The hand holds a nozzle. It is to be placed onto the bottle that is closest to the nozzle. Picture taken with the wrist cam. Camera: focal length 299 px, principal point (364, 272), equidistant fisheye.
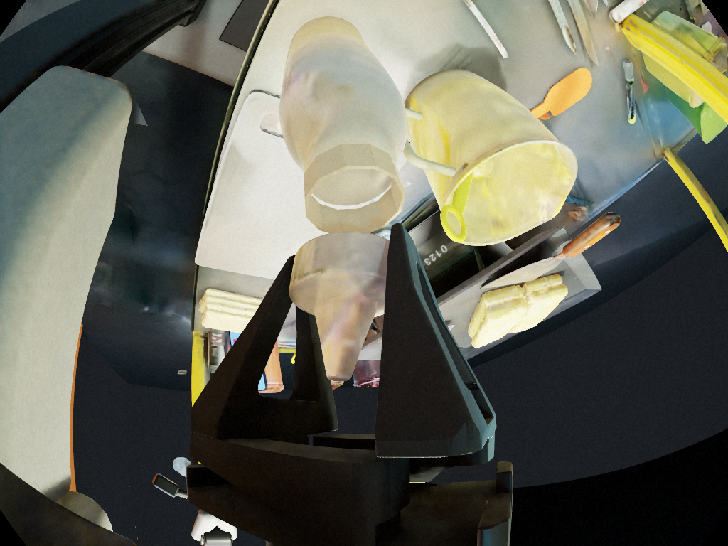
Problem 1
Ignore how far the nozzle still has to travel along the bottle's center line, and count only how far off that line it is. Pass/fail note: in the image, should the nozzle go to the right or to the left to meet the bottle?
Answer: To the right
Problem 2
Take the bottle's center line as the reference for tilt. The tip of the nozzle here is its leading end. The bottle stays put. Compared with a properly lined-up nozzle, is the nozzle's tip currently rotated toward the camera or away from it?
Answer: The tip is rotated 2° away from the camera.
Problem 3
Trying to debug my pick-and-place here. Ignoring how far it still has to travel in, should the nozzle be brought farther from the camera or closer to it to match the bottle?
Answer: Closer
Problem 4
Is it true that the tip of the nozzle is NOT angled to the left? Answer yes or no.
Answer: yes
